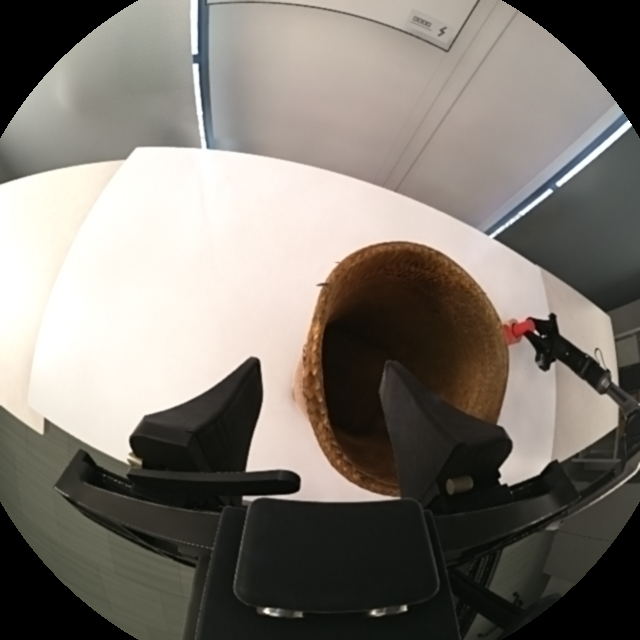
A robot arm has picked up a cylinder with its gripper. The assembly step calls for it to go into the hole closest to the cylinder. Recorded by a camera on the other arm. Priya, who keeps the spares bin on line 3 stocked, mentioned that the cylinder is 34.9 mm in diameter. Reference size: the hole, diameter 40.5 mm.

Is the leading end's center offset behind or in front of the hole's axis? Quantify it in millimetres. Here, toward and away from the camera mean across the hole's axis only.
Can't tell exactly from this view: somewhere between 6.0 mm in front and 15.0 mm behind. A closer look or another angle would help.
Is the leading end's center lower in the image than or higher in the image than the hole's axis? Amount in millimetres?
Unclear from this view: probably between 2.0 mm higher and 10.0 mm lower. I'd look again from closer, or from another side.
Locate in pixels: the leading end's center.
(517, 330)
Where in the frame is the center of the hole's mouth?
(515, 330)
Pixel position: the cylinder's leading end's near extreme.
(513, 332)
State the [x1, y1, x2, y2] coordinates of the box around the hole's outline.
[511, 322, 519, 338]
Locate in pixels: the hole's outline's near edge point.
(511, 331)
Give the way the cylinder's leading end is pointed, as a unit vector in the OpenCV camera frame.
[-0.19, 0.27, 0.94]
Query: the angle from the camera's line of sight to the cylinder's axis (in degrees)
57 degrees
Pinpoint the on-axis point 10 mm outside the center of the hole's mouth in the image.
(518, 329)
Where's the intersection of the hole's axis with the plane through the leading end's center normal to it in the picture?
(516, 330)
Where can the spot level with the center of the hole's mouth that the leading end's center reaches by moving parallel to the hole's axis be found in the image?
(516, 331)
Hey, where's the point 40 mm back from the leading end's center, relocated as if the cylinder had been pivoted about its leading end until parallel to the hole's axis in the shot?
(528, 326)
